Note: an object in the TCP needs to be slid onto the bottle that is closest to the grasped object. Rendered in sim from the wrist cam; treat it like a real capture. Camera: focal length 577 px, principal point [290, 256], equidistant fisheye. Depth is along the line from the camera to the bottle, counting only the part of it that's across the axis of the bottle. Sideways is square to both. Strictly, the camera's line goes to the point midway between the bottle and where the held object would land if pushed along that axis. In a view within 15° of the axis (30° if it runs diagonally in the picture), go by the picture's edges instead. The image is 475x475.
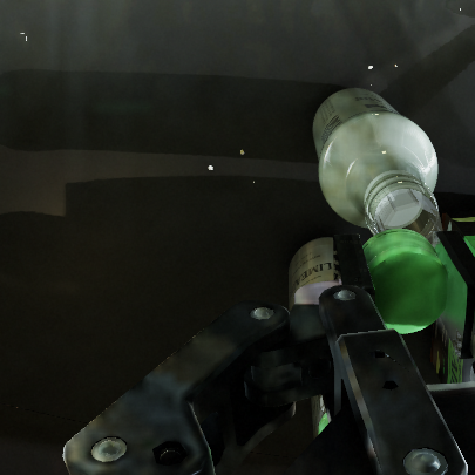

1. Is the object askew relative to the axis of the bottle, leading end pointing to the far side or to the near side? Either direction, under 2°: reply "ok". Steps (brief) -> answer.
If it were straight, the object would be seen about 28° from end-on
It's seen about 27° from end-on
Its rear end leans 28 - 27 = 1° to the near side, so its leading end points to the far side
So: ok

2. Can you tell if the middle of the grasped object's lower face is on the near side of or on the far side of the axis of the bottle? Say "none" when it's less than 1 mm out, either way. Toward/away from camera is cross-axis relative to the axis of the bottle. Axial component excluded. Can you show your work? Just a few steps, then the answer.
Leading end at [395, 267], bottle at [412, 232]
Gap along the axis ≈ 10.6 mm
Pushed straight on, it lands at [389, 253]
Its miss has a component of 8.8 px to the far side
Scale that way ≈ 2.91 px/mm
Offset = 8.8 / 2.91 = 3.0 mm
So: far side

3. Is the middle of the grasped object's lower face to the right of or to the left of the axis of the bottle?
left

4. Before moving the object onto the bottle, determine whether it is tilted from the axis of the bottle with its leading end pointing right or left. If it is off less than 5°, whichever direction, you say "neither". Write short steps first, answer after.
Leading end at [395, 267]
10 mm back along its center line: [401, 282]
If it were straight, that would be at [402, 282]
The difference has a component of 0.1 px left
At about 3.57 px/mm, that's 0.1 / 3.57 = 0.0 mm
Its rear end leans asin(0.0 / 10) = 0° that way
So: neither

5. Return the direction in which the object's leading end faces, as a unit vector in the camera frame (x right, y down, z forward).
[-0.01, -0.41, 0.91]

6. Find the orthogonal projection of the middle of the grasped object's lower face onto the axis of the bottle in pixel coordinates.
[419, 245]
